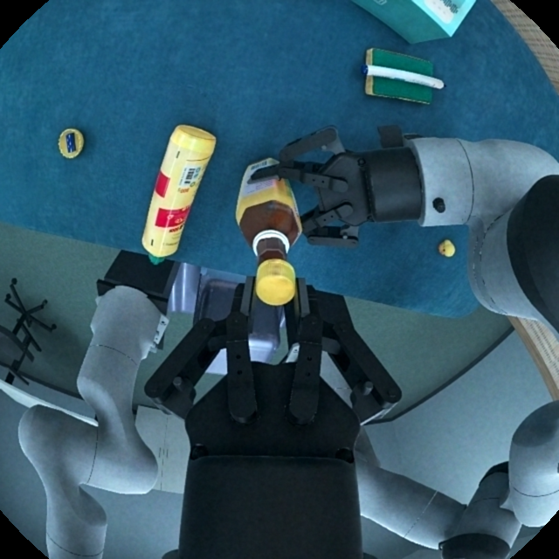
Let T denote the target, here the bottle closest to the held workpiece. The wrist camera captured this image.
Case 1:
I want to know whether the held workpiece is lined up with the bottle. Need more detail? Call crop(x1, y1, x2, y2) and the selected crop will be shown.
crop(220, 230, 320, 330)
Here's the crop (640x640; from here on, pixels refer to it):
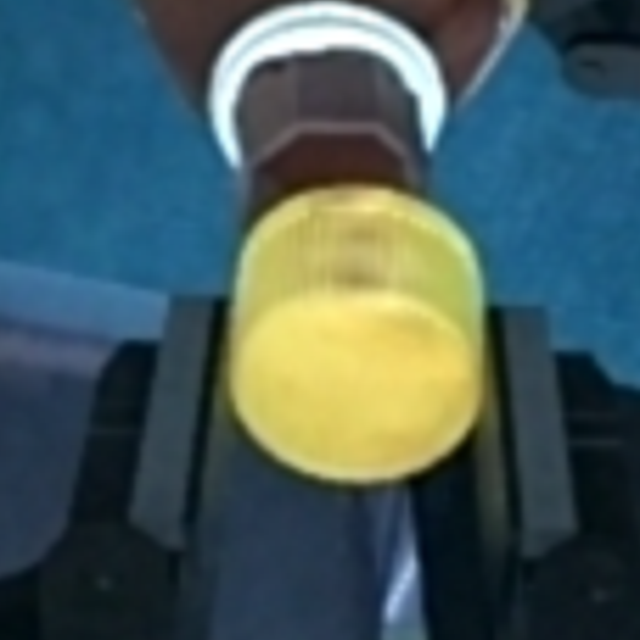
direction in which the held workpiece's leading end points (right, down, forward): [0.02, -0.65, 0.76]

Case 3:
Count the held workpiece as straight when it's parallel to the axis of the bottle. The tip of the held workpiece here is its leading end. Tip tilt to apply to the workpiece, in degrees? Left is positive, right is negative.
+5°

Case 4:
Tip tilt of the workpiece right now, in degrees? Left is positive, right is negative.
-5°
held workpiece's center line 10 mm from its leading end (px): [353, 340]
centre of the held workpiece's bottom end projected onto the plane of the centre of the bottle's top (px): [352, 249]
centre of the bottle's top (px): [333, 198]
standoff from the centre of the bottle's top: 6.9 mm
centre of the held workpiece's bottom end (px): [355, 285]

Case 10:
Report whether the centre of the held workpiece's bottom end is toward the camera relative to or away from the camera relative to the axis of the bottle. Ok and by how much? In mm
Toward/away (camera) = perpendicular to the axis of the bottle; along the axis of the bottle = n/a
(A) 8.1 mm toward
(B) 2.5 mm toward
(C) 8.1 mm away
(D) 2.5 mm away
C

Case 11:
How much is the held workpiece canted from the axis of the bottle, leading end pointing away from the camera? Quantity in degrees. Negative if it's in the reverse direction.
2

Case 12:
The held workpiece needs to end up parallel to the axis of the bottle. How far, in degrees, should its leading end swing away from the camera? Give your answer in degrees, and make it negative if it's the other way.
-2
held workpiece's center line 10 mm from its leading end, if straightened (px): [360, 341]
